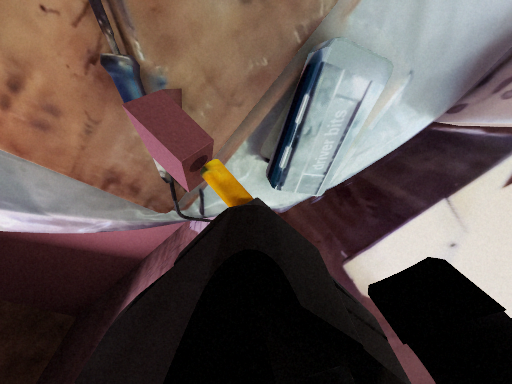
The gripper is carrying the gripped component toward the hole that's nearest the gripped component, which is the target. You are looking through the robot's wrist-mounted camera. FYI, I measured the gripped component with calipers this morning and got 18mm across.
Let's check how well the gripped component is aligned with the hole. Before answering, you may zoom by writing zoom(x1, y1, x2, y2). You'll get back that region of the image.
zoom(160, 100, 270, 210)
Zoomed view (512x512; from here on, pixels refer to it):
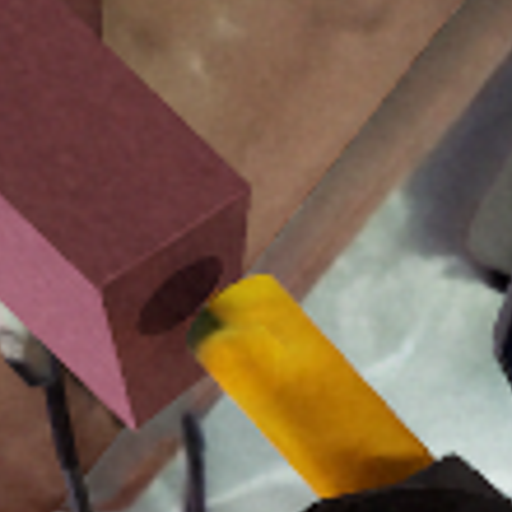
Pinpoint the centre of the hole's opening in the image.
[181, 297]
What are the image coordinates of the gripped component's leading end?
[212, 291]
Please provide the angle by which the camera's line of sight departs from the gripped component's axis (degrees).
65
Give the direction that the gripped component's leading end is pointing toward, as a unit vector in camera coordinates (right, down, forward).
[-0.67, -0.74, 0.08]
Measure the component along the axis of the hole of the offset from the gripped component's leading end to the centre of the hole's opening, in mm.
5.9
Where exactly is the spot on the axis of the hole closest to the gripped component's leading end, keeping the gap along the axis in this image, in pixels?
[205, 321]
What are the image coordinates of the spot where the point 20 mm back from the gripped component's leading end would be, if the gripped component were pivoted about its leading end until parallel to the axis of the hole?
[300, 377]
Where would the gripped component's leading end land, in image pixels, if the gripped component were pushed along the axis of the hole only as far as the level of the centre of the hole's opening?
[186, 266]
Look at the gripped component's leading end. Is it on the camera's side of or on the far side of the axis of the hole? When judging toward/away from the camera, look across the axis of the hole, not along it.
Camera's side
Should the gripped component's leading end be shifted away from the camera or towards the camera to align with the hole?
Away
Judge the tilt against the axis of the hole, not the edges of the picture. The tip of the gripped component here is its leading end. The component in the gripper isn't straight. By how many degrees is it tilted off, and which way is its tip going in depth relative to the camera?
4°, tip away from the camera
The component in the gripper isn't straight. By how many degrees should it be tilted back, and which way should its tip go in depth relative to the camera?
4°, tip toward the camera
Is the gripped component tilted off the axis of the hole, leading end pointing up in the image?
Yes
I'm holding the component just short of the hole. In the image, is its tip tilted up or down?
Up
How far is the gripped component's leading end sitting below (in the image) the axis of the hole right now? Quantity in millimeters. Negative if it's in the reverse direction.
-4.3
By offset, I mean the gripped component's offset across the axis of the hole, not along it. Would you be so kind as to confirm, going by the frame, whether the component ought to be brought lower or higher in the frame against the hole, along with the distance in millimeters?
Lower, 4.3 mm
